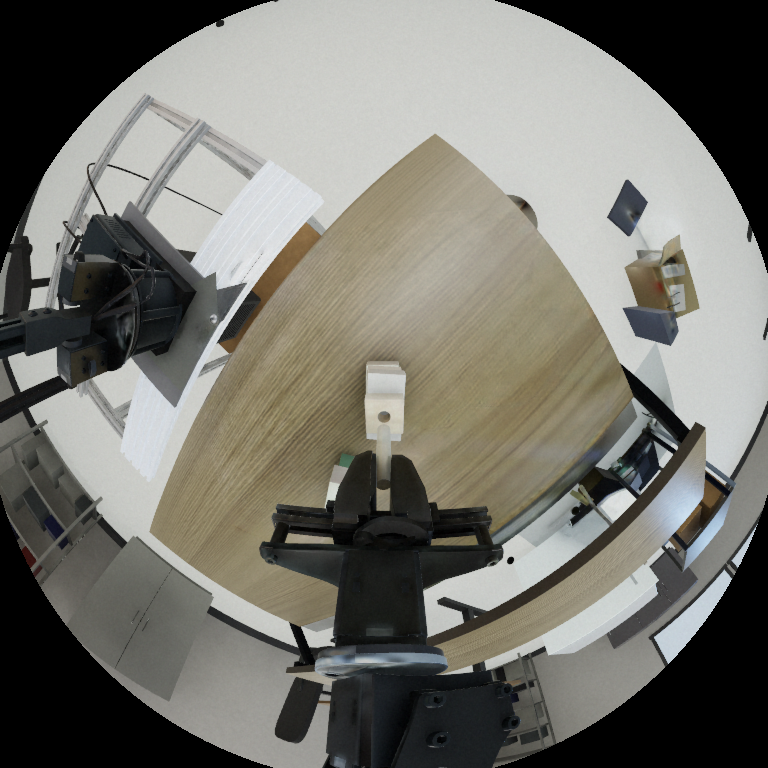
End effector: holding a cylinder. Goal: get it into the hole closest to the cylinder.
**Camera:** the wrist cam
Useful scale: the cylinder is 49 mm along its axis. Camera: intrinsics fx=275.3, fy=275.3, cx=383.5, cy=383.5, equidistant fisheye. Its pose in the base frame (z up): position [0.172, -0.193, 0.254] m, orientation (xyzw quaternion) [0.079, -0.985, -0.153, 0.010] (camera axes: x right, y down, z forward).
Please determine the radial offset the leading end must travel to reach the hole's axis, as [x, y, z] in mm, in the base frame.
[-0.8, 4.8, 0.0]
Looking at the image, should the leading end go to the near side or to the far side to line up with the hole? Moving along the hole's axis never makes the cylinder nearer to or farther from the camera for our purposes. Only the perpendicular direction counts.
Far side
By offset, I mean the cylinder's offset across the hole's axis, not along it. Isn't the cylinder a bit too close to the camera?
Yes
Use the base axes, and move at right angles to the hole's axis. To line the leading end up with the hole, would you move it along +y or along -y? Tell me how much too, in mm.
+y, 4.8 mm
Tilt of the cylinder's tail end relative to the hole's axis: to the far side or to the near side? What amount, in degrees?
Far side, 10°
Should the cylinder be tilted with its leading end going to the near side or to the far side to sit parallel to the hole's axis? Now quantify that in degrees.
Far side, 10°
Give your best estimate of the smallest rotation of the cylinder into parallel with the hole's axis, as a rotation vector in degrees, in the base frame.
[9, 2, 0]
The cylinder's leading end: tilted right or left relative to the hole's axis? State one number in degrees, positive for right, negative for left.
0
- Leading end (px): (383, 429)
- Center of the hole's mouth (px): (384, 417)
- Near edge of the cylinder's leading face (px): (383, 424)
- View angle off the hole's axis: 25°
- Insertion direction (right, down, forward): [0.01, -0.30, 0.95]
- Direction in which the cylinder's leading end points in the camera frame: [0.00, -0.46, 0.89]
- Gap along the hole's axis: 30.7 mm
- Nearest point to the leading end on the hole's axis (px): (383, 436)
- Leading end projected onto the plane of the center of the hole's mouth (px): (384, 411)
